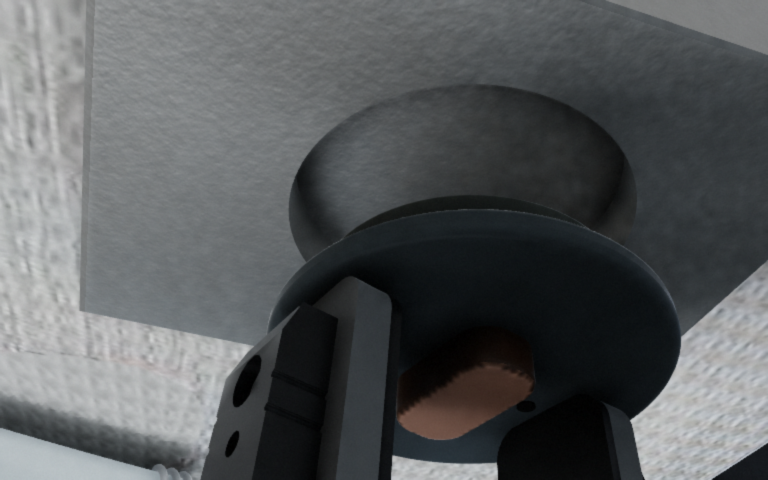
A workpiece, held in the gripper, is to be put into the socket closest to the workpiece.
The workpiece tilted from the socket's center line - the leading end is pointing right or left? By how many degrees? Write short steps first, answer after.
Leading end at x=465, y=304
10 mm back along its center line: x=467, y=356
If it were straight, that would be at x=468, y=357
The difference has a component of 0.6 px left
At about 6.62 px/mm, that's 0.6 / 6.62 = 0.1 mm
Its tail end leans asin(0.1 / 10) = 1° that way, so its leading end points right
Final answer: right, 1°
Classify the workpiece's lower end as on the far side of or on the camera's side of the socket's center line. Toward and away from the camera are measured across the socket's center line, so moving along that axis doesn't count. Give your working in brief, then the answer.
Leading end at x=465, y=304, socket at x=459, y=225
Gap along the axis ≈ 21.1 mm
Pushed straight in, it lands at x=460, y=210
Its miss has a component of 14.6 px towards the camera
Scale that way ≈ 3.78 px/mm
Offset = 14.6 / 3.78 = 3.9 mm
Final answer: camera's side
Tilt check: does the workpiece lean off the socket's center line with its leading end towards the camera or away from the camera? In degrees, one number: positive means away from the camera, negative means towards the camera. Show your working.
Leading end at x=465, y=304
10 mm back along its center line: x=467, y=356
If it were straight, that would be at x=468, y=357
The difference has a component of 1.0 px towards the camera
At about 3.61 px/mm, that's 1.0 / 3.61 = 0.3 mm
Its tail end leans asin(0.3 / 10) = 2° that way, so its leading end points away from the camera
Final answer: 2
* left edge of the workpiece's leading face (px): x=316, y=309
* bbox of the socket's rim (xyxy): [288, 84, 637, 324]
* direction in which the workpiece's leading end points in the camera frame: [0.04, -0.73, 0.69]
